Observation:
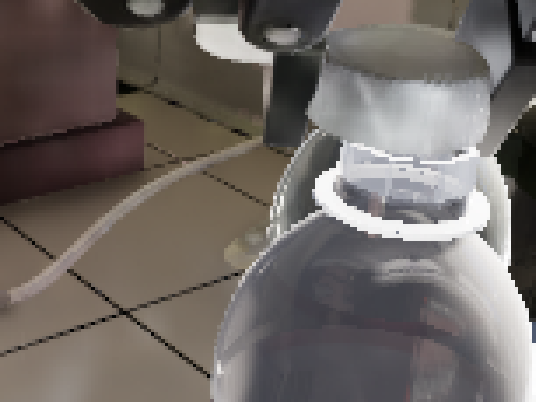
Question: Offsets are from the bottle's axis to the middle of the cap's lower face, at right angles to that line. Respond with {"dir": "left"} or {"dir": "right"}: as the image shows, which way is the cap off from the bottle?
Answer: {"dir": "left"}
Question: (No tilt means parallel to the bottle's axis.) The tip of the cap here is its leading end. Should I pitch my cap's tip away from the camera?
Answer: No.
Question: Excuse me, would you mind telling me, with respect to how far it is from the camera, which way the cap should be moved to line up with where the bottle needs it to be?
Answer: Farther from the camera
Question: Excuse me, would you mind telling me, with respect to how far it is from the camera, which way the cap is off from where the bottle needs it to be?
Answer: Too near the camera
